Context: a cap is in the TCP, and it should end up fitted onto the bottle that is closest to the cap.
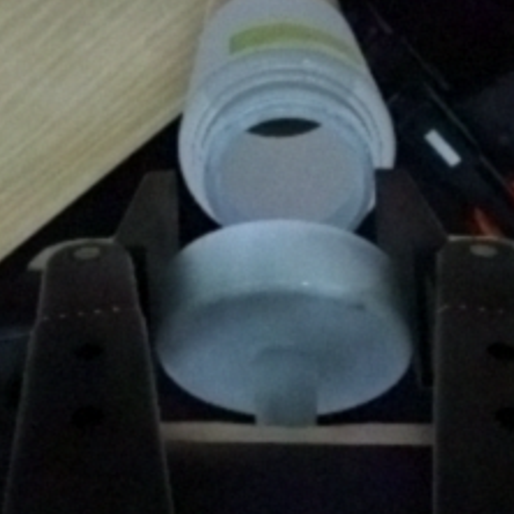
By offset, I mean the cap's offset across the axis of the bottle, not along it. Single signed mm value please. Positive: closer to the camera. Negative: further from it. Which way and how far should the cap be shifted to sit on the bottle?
4.3
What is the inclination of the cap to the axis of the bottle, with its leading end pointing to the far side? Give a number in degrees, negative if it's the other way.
-20
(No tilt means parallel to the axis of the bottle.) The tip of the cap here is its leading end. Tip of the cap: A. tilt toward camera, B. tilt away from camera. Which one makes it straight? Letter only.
B
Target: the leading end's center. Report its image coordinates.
[280, 293]
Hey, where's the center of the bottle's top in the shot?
[289, 186]
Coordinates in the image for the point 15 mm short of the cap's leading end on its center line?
[284, 390]
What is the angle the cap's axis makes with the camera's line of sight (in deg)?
59°
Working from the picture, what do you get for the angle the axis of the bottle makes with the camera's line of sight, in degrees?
32°
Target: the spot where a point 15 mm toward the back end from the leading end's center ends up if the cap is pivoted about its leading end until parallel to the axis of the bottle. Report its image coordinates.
[285, 366]
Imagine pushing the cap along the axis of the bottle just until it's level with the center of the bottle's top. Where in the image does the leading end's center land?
[275, 205]
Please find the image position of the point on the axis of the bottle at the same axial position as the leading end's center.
[298, 270]
